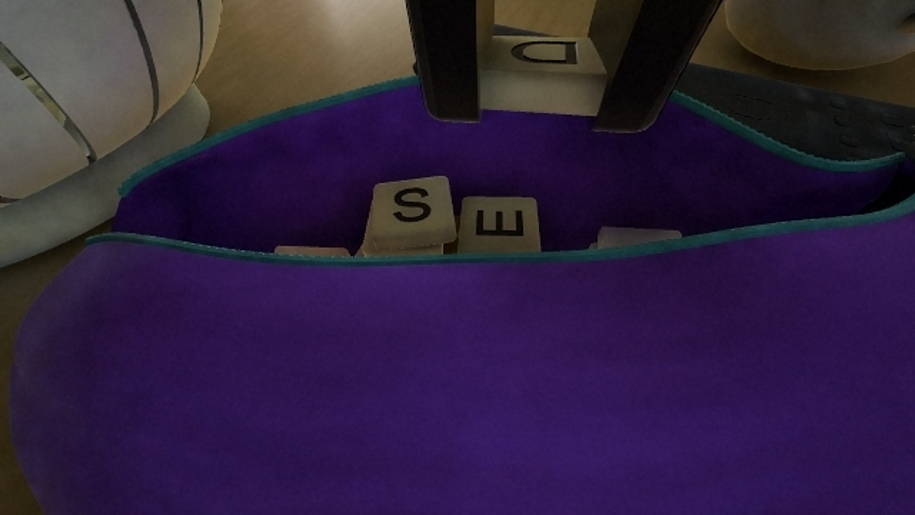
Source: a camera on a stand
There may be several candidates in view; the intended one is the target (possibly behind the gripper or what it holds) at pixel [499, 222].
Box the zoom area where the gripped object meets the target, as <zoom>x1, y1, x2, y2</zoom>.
<zoom>280, 0, 710, 430</zoom>
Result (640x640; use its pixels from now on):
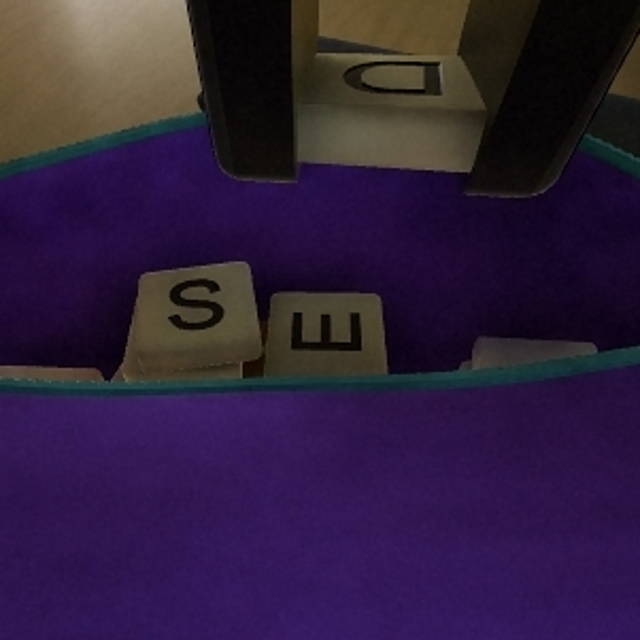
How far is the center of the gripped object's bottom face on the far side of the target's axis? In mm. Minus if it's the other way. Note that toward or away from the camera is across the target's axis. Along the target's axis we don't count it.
-3
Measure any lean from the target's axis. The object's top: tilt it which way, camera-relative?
Toward the camera.
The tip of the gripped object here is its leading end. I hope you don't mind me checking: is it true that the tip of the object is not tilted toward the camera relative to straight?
No
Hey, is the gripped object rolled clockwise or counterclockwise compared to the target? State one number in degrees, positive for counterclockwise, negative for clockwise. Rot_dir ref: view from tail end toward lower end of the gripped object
-8.5
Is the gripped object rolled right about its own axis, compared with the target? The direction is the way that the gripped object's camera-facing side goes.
no
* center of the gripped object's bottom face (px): [383, 131]
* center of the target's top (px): [325, 331]
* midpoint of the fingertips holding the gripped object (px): [384, 122]
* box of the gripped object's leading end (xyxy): [270, 98, 491, 176]
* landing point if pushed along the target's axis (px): [352, 349]
